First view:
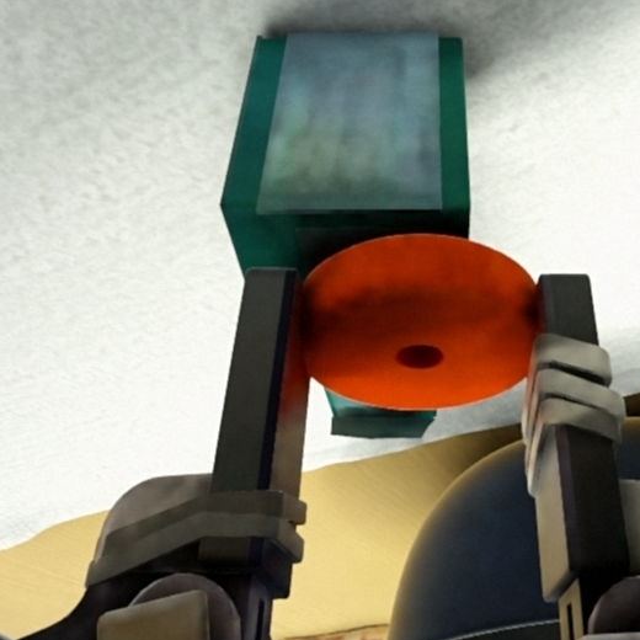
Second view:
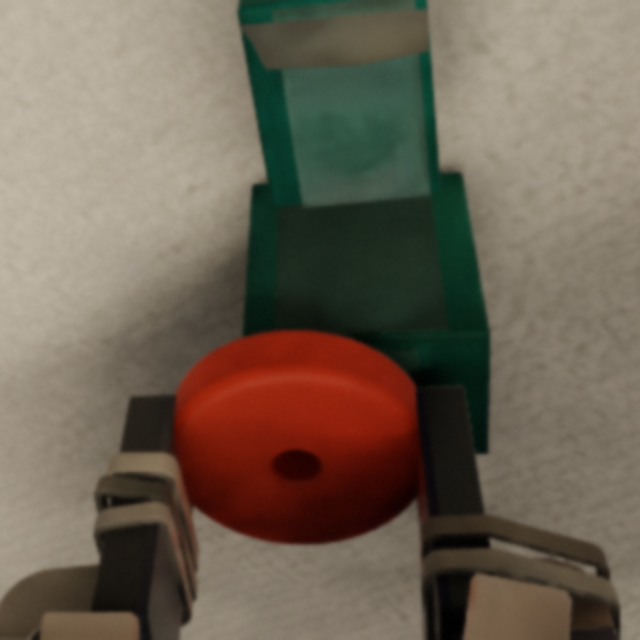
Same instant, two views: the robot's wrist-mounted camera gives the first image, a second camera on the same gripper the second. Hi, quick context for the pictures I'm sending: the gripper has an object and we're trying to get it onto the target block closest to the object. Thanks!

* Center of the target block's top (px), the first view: (352, 265)
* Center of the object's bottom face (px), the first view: (419, 303)
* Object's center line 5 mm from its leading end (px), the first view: (419, 332)
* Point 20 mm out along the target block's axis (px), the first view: (343, 385)
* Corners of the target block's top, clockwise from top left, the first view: (219, 209), (470, 207), (465, 311), (253, 313)
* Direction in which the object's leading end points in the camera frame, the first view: [-0.02, -0.77, 0.64]
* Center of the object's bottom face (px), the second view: (298, 416)
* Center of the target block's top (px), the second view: (368, 407)
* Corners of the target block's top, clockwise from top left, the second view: (242, 348), (489, 337), (486, 462), (260, 469)
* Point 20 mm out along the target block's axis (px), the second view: (374, 520)
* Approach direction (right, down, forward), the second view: [0.06, -0.59, 0.81]
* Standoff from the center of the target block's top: 4.5 mm
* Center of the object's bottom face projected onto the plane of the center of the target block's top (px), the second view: (298, 392)
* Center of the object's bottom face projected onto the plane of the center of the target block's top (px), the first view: (419, 278)
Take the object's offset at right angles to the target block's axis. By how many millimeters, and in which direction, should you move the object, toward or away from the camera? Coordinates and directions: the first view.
2.9 mm toward the camera
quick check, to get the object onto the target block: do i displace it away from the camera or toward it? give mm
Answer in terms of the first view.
toward the camera, 2.9 mm
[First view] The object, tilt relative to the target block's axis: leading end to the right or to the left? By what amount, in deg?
Left, 0.7 degrees
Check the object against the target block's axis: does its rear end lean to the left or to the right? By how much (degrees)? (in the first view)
Right, 0.7 degrees
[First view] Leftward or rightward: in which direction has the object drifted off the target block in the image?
Rightward
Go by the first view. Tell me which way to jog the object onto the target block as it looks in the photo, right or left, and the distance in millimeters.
Left, 10.3 millimeters
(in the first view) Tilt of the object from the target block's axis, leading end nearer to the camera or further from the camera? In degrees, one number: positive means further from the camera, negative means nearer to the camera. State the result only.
-0.4
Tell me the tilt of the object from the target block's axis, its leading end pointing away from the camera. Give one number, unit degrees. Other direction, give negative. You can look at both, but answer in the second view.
0.4
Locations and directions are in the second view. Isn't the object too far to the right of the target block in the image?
No
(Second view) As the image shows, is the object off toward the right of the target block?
No
